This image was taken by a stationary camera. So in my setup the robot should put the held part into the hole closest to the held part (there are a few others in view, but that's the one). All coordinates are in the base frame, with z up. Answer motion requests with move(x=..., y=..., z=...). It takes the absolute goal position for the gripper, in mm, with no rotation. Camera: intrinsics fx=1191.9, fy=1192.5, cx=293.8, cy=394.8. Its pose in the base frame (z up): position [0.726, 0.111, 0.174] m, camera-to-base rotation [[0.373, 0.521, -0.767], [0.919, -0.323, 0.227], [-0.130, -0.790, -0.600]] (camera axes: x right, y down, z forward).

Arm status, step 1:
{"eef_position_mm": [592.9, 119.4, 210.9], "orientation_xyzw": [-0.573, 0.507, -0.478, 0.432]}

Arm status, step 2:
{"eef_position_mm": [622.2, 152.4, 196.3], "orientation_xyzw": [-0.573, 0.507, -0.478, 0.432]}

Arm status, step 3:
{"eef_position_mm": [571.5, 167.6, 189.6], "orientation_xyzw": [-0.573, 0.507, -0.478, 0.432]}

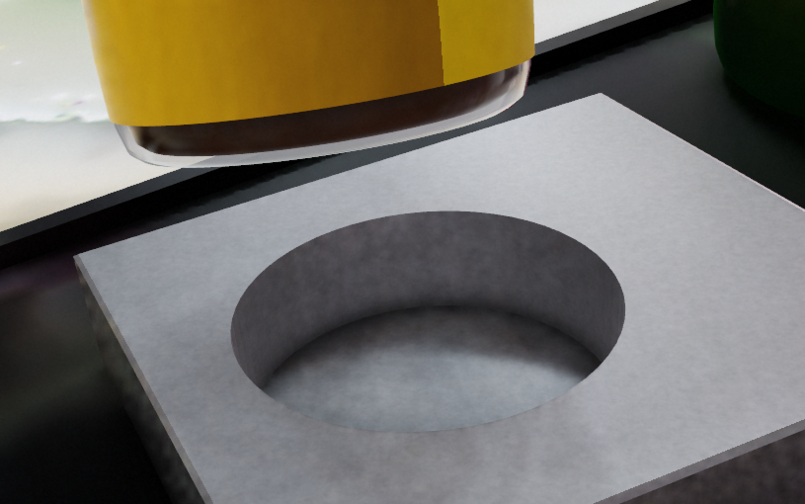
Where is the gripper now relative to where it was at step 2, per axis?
[-50.7, 15.2, -6.7]
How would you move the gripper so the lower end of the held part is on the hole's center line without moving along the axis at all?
move(x=574.4, y=177.8, z=189.6)
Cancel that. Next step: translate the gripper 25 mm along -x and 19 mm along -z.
move(x=546.5, y=167.6, z=170.6)
